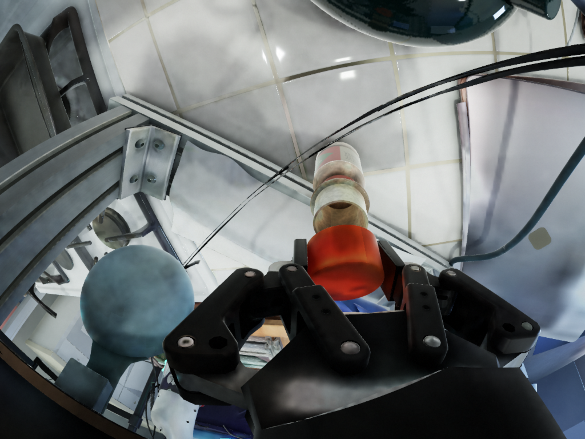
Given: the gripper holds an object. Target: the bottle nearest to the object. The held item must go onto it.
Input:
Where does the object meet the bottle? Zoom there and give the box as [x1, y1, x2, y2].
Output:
[270, 160, 430, 320]
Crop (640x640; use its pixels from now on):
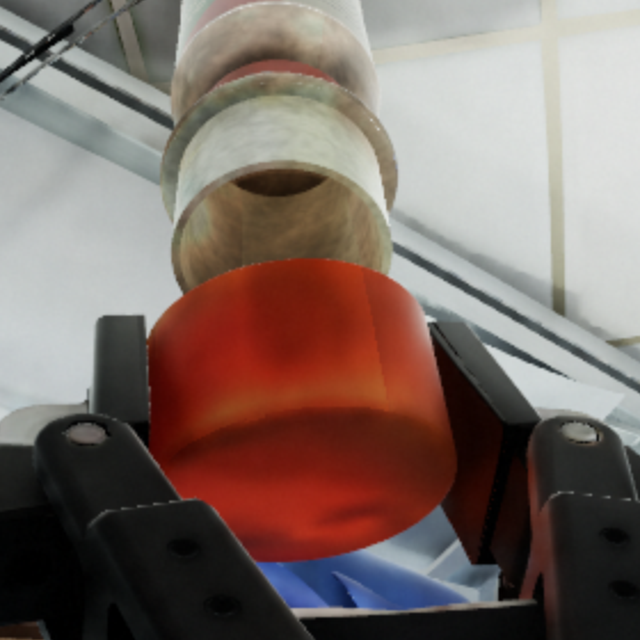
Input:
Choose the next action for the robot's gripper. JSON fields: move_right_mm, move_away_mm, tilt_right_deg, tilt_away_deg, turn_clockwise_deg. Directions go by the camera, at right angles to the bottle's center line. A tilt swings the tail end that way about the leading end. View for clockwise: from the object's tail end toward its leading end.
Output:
{"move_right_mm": -0.3, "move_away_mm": 1.8, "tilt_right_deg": -5, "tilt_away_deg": -13, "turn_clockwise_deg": 0}
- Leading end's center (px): [286, 352]
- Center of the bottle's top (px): [281, 256]
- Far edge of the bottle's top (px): [284, 343]
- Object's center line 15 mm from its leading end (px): [297, 437]
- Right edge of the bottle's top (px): [393, 252]
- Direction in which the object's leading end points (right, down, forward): [0.01, -0.73, 0.68]
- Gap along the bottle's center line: 27 mm
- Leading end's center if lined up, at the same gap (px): [284, 361]
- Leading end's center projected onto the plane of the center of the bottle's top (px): [283, 247]
